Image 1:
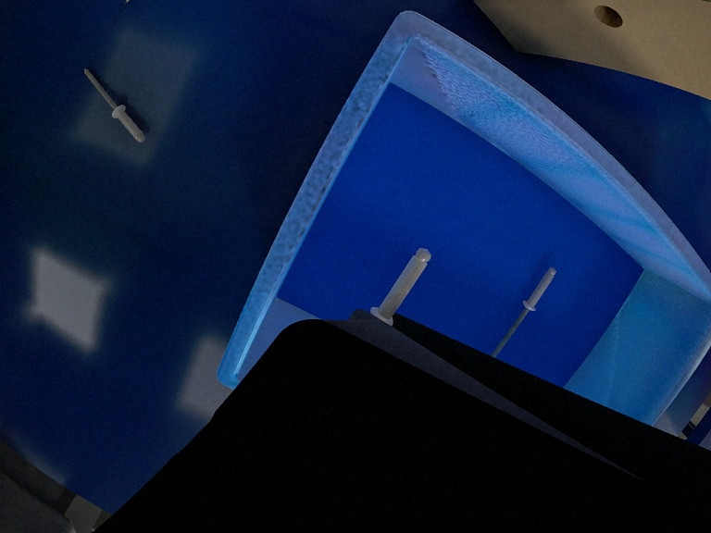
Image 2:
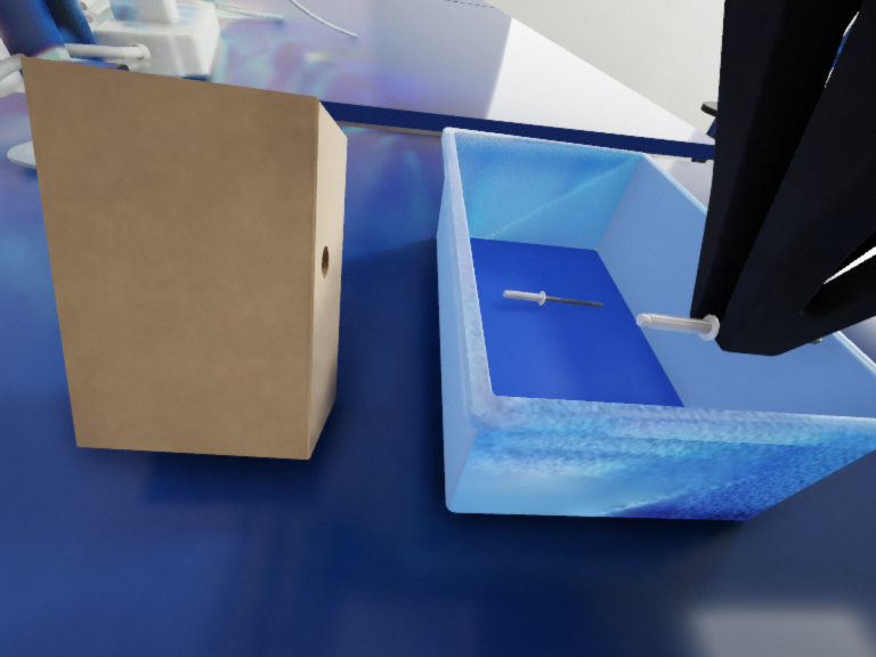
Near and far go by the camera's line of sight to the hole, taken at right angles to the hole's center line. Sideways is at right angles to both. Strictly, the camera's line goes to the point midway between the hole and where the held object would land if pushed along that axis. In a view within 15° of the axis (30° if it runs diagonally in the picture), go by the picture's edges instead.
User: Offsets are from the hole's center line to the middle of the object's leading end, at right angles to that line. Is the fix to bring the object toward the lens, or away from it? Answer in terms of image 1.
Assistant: Away from the lens, 4.5 mm.

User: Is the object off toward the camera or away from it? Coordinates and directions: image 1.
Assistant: toward

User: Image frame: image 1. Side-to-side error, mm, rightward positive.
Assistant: -9.6 mm

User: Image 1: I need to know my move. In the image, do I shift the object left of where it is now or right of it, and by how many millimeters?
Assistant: Right of it, 9.6 mm
